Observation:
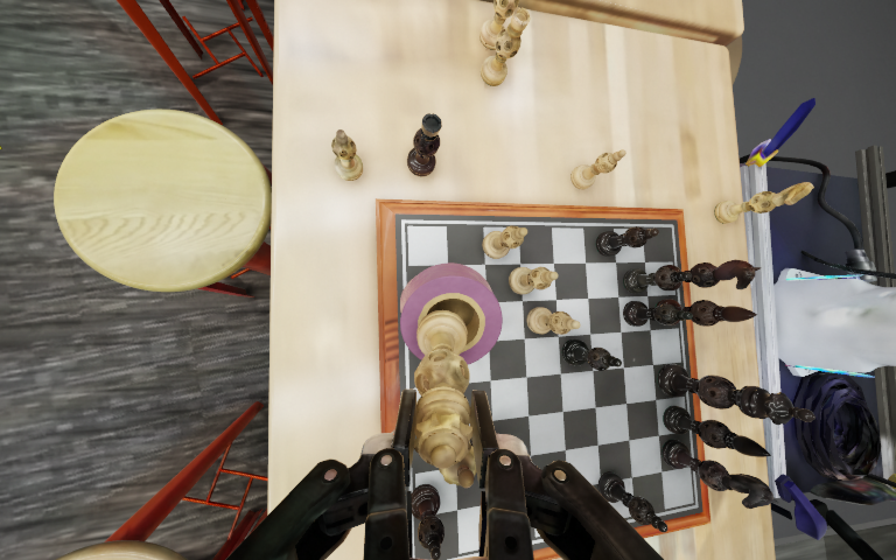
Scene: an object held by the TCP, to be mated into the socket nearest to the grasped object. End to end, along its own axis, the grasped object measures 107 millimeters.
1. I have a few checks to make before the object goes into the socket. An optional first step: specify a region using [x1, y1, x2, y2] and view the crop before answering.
[280, 250, 550, 520]
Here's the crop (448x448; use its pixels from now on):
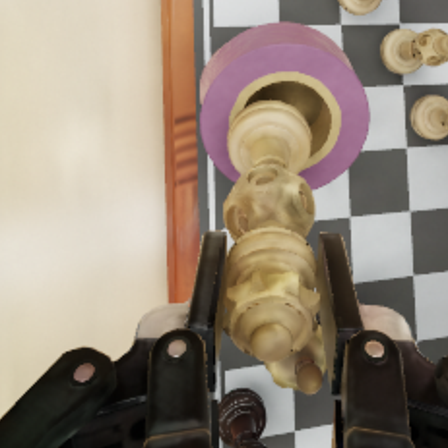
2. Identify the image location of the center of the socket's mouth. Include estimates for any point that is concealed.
(285, 124)
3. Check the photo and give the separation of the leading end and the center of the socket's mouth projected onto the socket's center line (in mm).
2.7
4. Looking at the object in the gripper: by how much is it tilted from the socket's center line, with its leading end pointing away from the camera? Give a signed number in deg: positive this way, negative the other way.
1
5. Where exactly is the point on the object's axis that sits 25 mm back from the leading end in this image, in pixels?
(271, 168)
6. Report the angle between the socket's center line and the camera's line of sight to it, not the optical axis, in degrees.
28
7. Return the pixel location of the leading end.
(269, 138)
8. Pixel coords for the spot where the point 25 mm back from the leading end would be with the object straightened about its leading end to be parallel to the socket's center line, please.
(272, 169)
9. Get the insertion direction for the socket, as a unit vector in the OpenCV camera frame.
[-0.07, -0.33, 0.94]
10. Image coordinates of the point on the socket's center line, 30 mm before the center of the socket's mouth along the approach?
(291, 160)
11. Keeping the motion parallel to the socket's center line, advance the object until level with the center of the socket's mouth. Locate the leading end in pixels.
(269, 135)
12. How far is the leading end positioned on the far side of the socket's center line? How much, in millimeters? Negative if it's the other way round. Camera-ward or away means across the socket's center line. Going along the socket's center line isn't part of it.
4.2
